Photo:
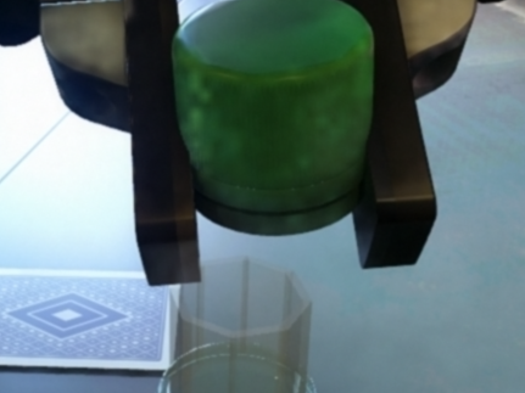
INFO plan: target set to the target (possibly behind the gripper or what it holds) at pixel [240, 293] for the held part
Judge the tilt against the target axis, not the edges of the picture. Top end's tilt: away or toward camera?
toward
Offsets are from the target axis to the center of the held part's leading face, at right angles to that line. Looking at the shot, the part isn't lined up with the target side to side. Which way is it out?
Right
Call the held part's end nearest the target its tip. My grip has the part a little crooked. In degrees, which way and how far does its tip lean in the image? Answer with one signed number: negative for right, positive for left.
-4°
